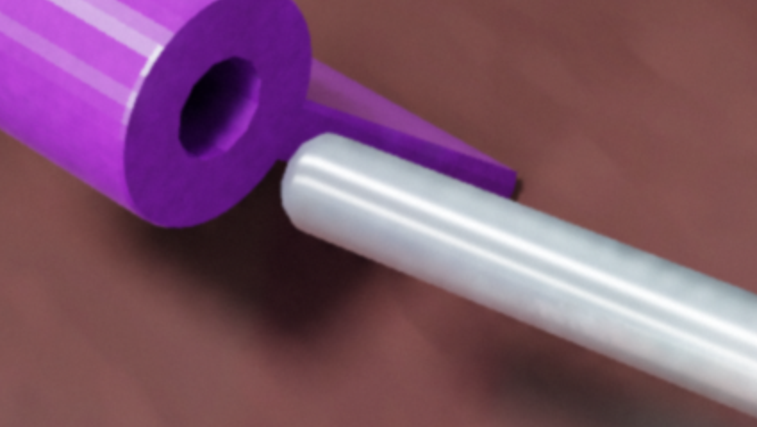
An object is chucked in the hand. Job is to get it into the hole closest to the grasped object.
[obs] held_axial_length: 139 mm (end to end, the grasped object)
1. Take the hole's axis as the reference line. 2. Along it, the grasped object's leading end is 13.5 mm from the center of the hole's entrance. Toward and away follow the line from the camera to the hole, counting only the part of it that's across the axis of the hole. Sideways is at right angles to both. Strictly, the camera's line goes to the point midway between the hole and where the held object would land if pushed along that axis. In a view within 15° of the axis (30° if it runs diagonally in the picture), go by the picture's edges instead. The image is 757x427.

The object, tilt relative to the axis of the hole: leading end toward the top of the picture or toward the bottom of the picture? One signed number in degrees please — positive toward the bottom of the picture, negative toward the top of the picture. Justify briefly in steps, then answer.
Leading end at (303, 175)
50 mm back along its center line: (727, 344)
If it were straight, that would be at (714, 418)
The difference has a component of 70.9 px toward the top of the picture
At about 11.64 px/mm, that's 70.9 / 11.64 = 6.1 mm
Its tail end leans asin(6.1 / 50) = 7° that way, so its leading end points toward the bottom of the picture
So: +7
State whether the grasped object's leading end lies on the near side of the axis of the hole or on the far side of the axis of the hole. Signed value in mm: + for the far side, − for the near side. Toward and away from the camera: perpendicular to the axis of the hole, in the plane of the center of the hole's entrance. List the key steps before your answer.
Leading end at (303, 175), hole at (219, 108)
Gap along the axis ≈ 13.5 mm
Pushed straight in, it lands at (206, 118)
Its miss has a component of 7.1 px to the near side
Scale that way ≈ 6.08 px/mm
Offset = 7.1 / 6.08 = 1.2 mm
So: -1.2
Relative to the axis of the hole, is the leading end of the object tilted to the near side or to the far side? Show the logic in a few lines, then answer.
If it were straight, the object would be seen about 55° from end-on
It's seen about 51° from end-on
Its tail end leans 55 - 51 = 4° to the near side, so its leading end points to the far side
So: far side
